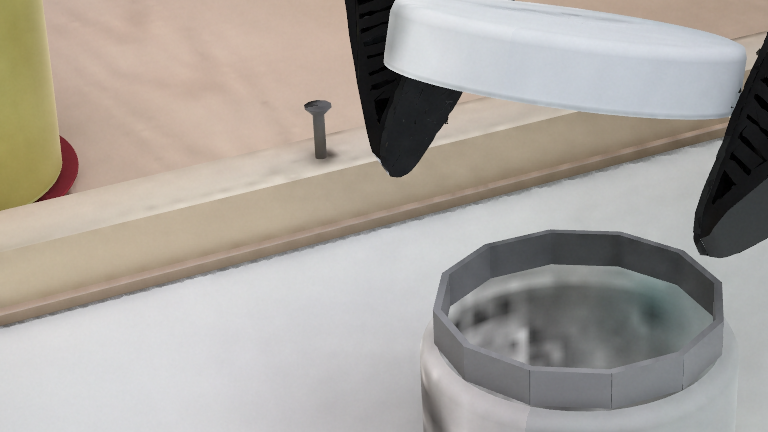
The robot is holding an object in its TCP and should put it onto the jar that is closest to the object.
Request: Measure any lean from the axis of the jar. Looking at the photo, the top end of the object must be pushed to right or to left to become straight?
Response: left
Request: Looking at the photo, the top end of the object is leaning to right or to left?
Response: right
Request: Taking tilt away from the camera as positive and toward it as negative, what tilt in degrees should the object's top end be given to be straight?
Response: -16°
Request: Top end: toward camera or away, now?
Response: away
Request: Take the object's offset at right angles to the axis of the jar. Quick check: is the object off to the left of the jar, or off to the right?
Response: It's off to the left.
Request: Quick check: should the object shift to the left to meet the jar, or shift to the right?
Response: It should shift to the right.
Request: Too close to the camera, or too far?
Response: Too close.
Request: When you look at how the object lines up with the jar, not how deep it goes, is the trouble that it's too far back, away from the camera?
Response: No
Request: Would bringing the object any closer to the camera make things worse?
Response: Yes
